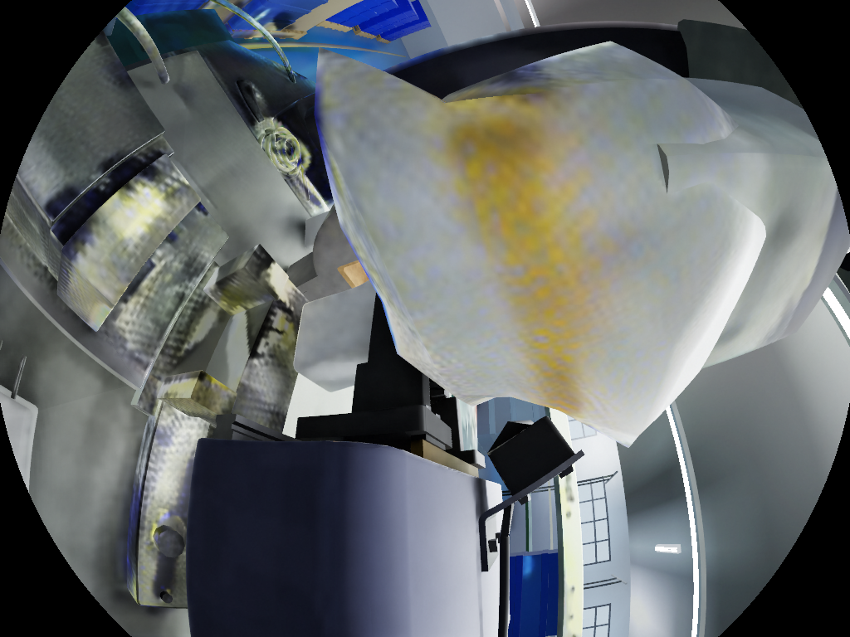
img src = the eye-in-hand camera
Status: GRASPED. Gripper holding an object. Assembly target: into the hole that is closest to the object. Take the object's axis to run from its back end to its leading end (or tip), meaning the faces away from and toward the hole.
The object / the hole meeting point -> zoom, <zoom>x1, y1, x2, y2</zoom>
<zoom>240, 140, 520, 420</zoom>
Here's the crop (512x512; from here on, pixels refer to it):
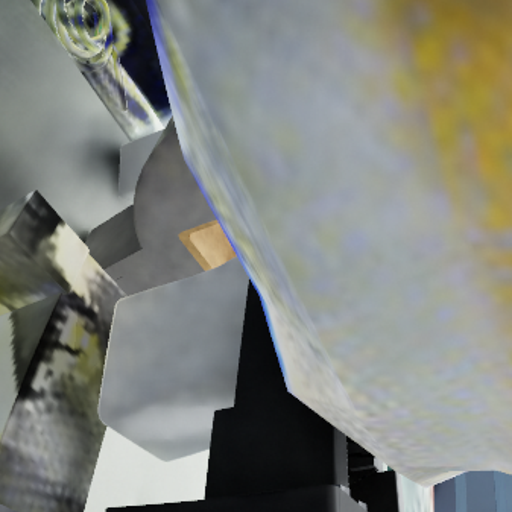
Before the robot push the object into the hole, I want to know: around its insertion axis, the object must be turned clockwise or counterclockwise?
Counterclockwise
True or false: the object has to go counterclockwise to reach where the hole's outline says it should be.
True.
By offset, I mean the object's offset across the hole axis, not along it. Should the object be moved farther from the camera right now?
Yes
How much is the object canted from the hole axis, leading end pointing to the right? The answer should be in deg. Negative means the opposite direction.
-9
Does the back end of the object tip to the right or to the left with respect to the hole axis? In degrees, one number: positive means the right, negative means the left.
9
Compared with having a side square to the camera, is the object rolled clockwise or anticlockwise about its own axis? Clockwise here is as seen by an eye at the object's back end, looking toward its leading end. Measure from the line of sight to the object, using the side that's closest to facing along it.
Anticlockwise
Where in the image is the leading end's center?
[233, 295]
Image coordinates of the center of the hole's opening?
[290, 243]
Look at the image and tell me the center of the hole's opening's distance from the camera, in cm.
18.4 cm
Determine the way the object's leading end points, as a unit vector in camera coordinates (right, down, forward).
[-0.10, -0.79, 0.60]
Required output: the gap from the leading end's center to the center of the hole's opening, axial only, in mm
31 mm
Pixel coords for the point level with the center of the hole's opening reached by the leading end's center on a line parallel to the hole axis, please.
[250, 226]
